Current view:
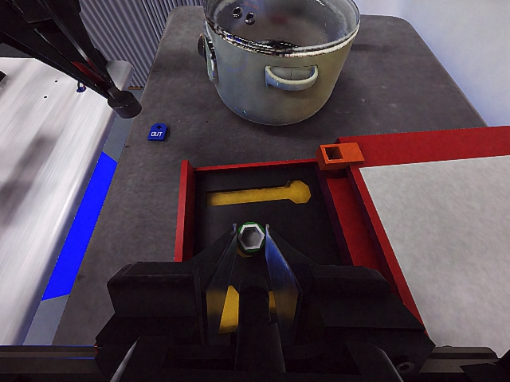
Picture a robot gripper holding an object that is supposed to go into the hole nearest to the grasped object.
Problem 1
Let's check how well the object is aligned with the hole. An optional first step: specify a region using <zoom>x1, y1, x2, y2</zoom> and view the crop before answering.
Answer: <zoom>190, 200, 290, 300</zoom>
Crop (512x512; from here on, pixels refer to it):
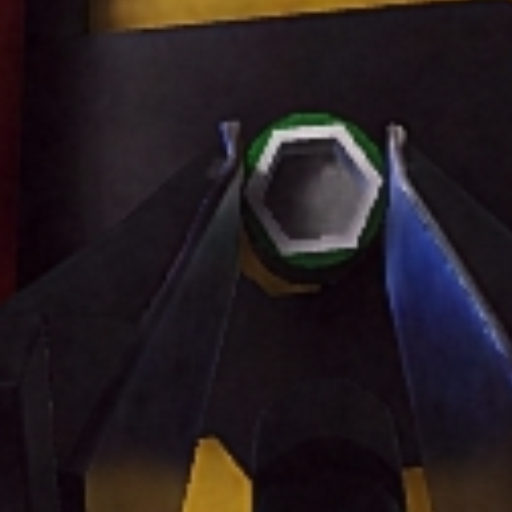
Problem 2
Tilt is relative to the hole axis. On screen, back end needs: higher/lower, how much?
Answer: Lower, 4.9°
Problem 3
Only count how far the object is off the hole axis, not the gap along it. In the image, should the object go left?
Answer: Yes
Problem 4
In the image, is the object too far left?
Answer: No
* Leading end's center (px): [309, 216]
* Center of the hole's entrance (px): [292, 218]
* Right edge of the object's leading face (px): [374, 216]
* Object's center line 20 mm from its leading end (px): [312, 192]
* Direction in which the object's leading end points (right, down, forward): [-0.05, 0.46, 0.89]
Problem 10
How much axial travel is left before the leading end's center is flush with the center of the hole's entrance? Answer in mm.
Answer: Hard to tell when looking along the axis: probably 0 to 11 mm. A look from the side would help.
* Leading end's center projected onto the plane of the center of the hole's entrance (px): [309, 219]
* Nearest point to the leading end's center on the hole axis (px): [292, 215]
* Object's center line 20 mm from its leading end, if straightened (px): [310, 204]
